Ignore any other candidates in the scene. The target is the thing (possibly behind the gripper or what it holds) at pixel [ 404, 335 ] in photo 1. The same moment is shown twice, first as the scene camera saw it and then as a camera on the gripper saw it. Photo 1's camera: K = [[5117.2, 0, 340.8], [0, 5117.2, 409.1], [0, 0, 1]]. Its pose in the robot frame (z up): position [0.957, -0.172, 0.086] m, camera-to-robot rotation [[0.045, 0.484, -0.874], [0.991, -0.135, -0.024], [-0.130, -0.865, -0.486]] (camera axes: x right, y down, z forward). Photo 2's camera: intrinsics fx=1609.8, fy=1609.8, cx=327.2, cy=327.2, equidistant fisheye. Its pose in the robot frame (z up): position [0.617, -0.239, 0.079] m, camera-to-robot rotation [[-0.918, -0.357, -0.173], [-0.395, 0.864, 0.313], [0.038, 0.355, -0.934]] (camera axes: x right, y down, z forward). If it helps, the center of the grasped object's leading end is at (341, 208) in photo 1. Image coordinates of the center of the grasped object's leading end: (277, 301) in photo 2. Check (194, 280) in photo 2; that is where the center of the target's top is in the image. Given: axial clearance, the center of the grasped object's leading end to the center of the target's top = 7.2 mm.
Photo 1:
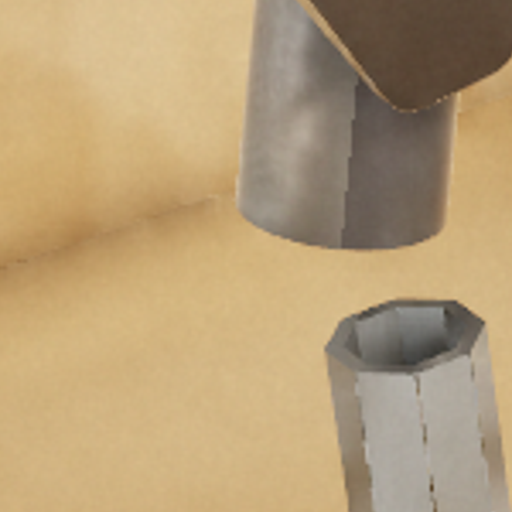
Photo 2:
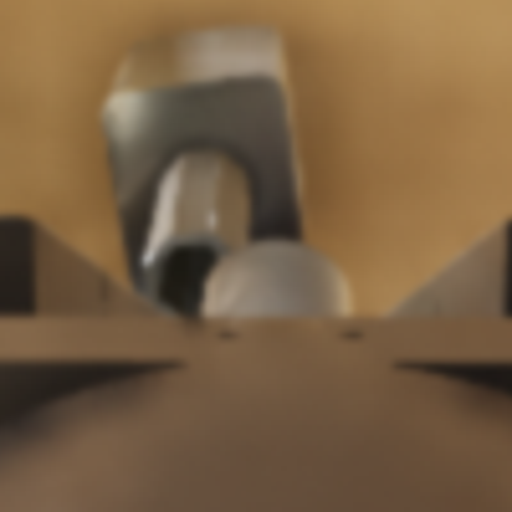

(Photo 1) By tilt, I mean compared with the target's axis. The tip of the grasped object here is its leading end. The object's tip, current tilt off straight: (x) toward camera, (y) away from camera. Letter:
x

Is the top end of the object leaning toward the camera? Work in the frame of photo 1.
No

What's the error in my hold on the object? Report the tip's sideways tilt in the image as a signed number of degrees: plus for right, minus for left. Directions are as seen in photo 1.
-13°

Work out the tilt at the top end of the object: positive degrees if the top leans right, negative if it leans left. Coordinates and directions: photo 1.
+13°

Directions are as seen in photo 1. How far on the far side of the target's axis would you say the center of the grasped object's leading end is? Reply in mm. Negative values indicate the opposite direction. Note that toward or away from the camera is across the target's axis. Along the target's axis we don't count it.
9

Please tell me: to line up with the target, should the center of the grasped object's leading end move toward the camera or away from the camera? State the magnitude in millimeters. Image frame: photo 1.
toward, 9 mm

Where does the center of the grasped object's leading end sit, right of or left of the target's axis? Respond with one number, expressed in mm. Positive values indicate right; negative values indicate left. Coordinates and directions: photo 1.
-4

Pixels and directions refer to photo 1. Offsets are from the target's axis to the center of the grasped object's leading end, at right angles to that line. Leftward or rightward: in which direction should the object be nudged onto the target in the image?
Rightward
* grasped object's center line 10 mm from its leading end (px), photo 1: (352, 92)
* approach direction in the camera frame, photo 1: [0.13, 0.86, 0.49]
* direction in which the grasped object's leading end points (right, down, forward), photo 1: [-0.09, 0.91, 0.41]
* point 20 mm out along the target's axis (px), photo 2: (187, 340)
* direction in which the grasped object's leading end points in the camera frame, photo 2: [-0.02, -0.56, 0.83]
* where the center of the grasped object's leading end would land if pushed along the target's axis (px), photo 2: (276, 281)
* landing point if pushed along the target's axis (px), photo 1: (353, 287)
